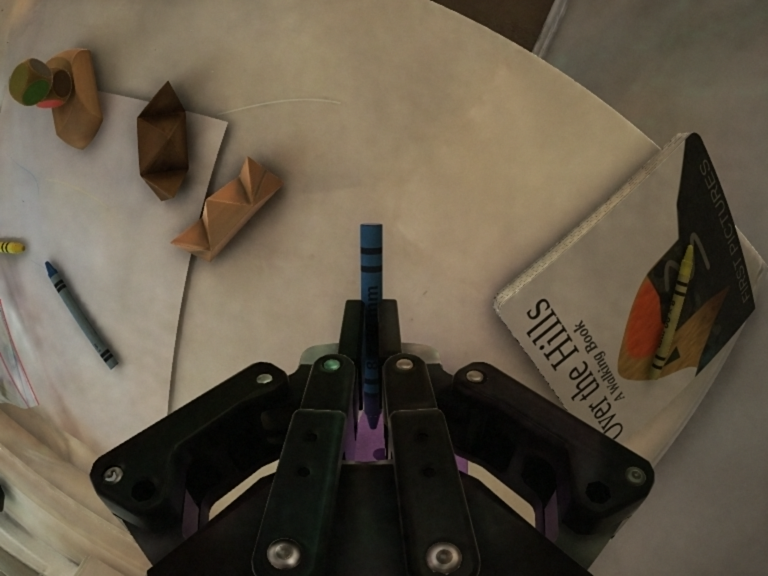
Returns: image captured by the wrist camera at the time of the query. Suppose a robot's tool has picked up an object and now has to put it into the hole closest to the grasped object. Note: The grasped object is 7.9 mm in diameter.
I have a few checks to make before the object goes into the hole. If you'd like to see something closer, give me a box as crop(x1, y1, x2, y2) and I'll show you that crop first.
crop(330, 360, 450, 480)
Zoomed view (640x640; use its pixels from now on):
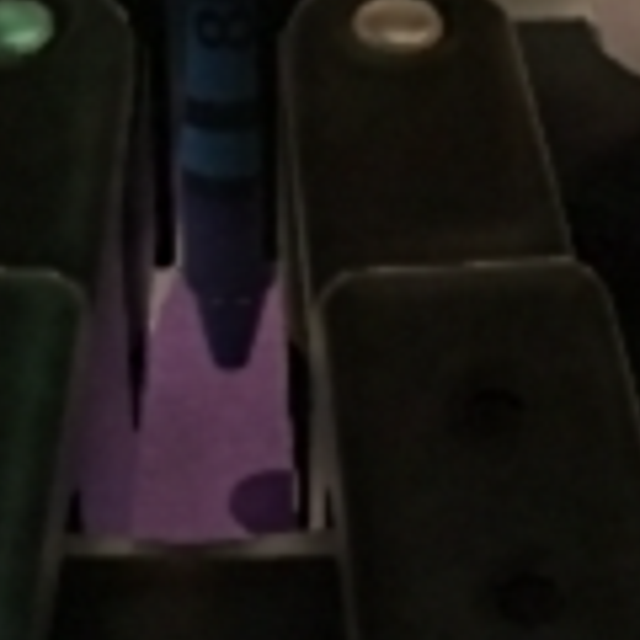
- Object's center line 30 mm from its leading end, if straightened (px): x=261, y=45
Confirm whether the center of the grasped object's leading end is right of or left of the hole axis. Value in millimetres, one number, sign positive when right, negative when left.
-5.5
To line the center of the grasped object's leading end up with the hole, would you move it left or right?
Right
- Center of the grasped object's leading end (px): x=230, y=366
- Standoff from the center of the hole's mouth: 8.3 mm
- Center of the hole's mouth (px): x=284, y=505
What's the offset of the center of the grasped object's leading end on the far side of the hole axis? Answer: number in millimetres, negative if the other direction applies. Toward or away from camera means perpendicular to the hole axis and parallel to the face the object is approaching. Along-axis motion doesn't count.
7.1
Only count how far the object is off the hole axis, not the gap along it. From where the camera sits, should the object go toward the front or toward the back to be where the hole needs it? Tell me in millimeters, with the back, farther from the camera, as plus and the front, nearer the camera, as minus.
-7.1 mm
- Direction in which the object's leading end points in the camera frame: [0.00, 0.97, 0.26]
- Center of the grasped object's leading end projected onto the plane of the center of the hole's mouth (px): x=223, y=443
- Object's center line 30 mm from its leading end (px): x=226, y=41
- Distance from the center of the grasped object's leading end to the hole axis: 9.0 mm
